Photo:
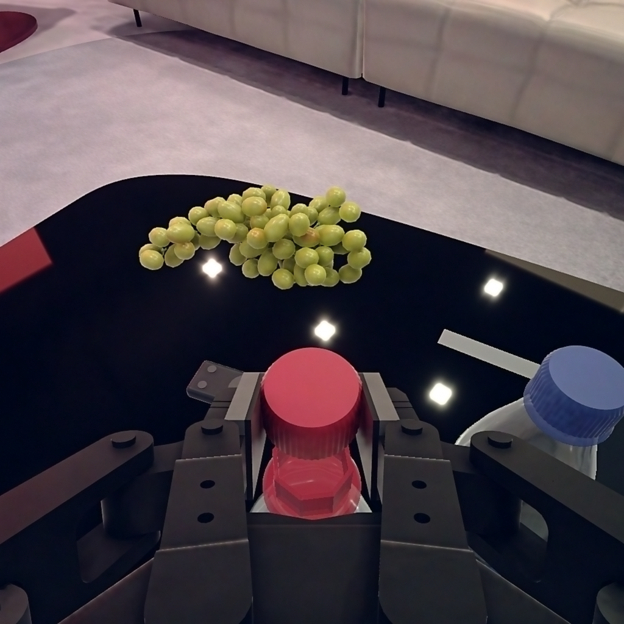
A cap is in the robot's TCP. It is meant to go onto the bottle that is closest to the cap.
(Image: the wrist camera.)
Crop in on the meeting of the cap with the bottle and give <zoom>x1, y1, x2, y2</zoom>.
<zoom>160, 300, 400, 540</zoom>
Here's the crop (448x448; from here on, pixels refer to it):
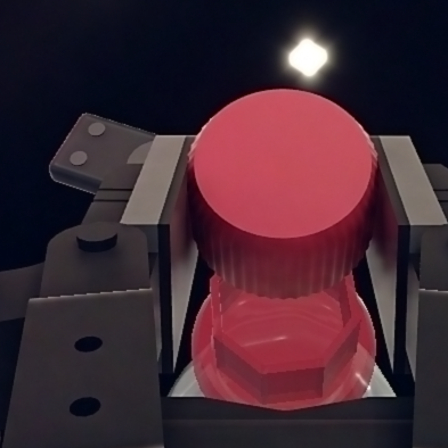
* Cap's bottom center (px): (282, 213)
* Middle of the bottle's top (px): (284, 299)
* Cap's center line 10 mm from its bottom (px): (282, 180)
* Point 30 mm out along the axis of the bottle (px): (284, 197)
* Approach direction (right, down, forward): [0.00, 0.68, 0.73]
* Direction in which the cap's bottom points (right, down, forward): [0.00, 0.67, 0.74]
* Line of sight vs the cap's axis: 31 degrees
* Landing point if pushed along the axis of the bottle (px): (282, 230)
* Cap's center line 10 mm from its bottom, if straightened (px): (282, 179)
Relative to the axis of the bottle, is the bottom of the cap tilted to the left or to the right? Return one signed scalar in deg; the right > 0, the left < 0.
0
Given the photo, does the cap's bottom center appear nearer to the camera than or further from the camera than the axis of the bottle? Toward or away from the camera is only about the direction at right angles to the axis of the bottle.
Further
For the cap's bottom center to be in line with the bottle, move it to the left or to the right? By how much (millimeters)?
0.3 mm right
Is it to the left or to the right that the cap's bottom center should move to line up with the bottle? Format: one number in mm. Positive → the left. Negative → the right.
-0.3
